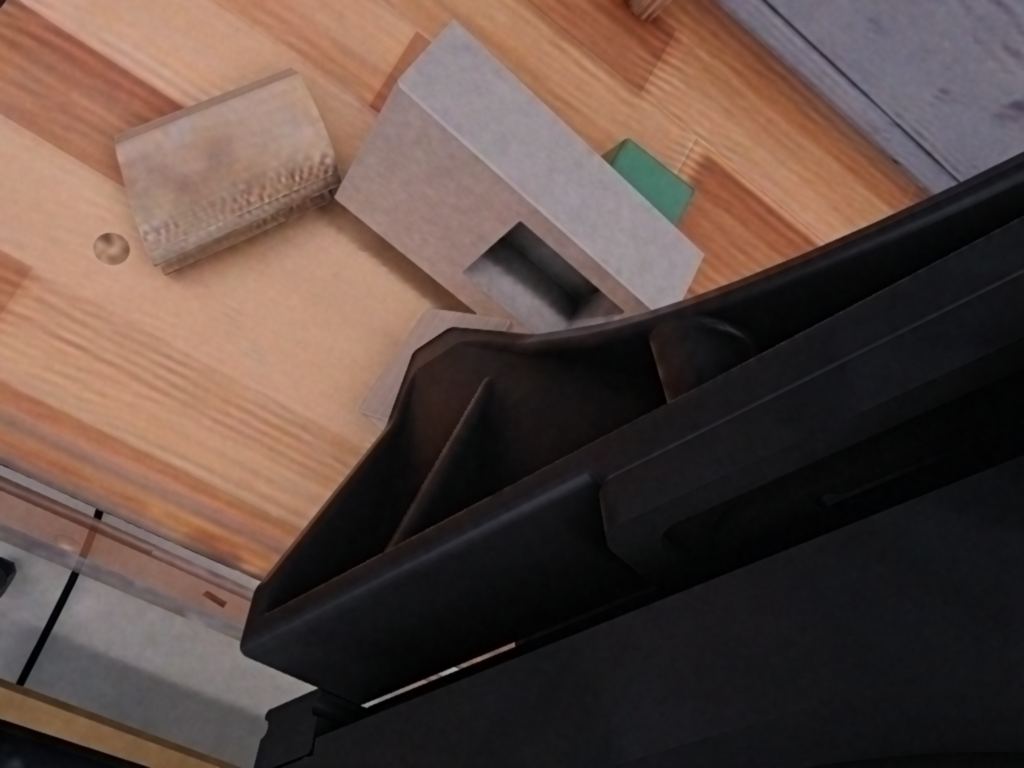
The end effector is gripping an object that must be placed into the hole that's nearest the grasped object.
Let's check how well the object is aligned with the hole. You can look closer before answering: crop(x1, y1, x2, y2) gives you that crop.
crop(380, 160, 720, 500)
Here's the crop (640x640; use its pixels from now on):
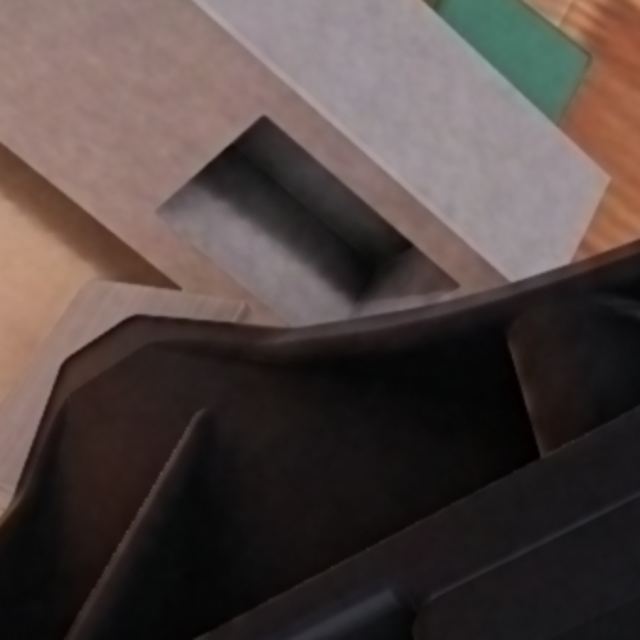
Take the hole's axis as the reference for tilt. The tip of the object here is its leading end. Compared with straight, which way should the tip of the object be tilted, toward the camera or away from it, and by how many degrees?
Away from the camera, 9°
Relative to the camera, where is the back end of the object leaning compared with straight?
Away from the camera
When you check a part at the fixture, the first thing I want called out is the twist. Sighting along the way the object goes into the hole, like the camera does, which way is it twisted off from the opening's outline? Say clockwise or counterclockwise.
clockwise
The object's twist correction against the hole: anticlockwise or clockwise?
The twist correction is anticlockwise.
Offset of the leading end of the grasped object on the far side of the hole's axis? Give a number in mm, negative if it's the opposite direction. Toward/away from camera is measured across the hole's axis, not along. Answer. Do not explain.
-2
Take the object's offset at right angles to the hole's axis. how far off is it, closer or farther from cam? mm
closer, 2 mm
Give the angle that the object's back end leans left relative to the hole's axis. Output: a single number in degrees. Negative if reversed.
0
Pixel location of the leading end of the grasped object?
[232, 361]
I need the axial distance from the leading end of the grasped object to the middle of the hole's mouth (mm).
21 mm
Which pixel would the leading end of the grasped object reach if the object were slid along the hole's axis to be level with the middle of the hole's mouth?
[305, 241]
